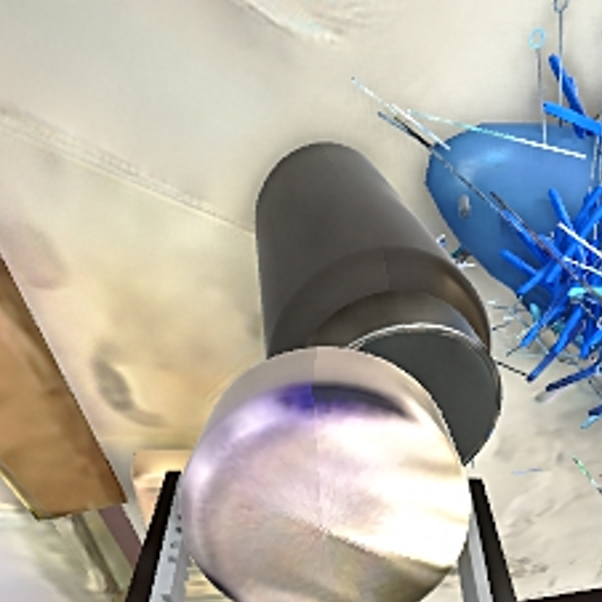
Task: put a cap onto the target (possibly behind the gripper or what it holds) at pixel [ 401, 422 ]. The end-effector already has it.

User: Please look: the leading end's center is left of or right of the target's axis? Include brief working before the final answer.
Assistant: Leading end at (325, 472), target at (401, 422)
Gap along the axis ≈ 13.1 mm
Pushed straight on, it lands at (320, 443)
Its miss has a component of 83.6 px left
Scale that way ≈ 3.48 px/mm
Offset = 83.6 / 3.48 = 24.0 mm
Answer: left

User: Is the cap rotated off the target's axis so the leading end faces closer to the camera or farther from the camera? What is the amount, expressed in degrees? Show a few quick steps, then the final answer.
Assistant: Leading end at (325, 472)
20 mm back along its center line: (323, 513)
If it were straight, that would be at (335, 523)
The difference has a component of 11.8 px closer to the camera
At about 2.91 px/mm, that's 11.8 / 2.91 = 4.1 mm
Its tail end leans asin(4.1 / 20) = 12° that way, so its leading end points farther from the camera
Answer: farther, 12°

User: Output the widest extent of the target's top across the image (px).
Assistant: 214 px

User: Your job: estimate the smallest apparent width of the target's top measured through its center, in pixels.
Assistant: 167 px

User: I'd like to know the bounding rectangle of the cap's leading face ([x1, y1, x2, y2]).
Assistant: [200, 347, 451, 568]

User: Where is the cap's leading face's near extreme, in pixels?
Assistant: (287, 352)

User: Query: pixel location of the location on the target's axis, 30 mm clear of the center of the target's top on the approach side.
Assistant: (428, 491)

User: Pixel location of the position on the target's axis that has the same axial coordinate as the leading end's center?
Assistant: (411, 450)

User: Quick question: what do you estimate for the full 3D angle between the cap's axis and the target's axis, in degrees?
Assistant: 13°
